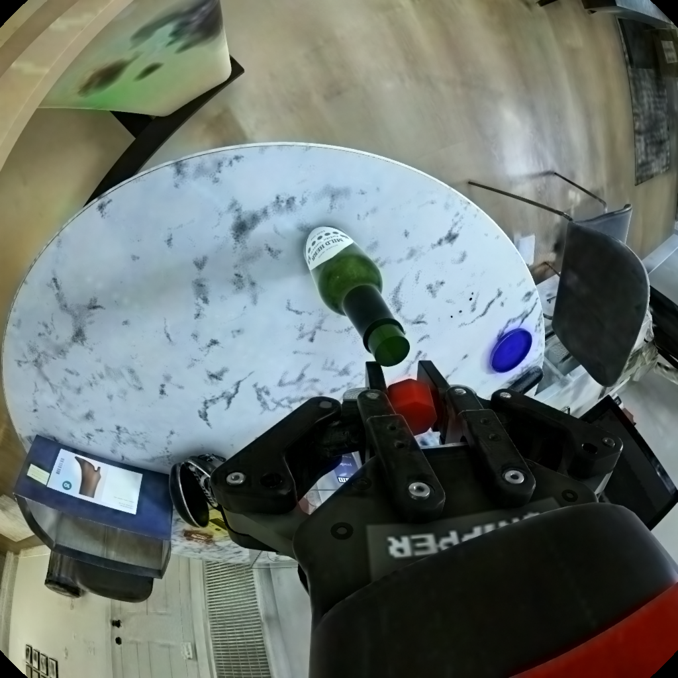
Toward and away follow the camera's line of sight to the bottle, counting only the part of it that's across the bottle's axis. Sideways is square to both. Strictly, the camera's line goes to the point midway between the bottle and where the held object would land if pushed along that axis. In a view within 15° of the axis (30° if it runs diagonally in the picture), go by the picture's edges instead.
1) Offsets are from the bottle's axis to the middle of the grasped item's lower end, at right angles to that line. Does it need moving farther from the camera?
No.
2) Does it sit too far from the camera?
Yes.
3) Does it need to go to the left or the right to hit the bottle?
right
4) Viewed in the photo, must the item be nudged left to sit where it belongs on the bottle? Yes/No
No
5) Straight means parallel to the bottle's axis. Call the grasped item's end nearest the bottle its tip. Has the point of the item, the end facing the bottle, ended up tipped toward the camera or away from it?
Away from it
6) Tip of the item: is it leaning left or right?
Right.
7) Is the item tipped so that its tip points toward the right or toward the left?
Its tip points toward the right.
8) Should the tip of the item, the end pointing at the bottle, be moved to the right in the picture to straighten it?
No
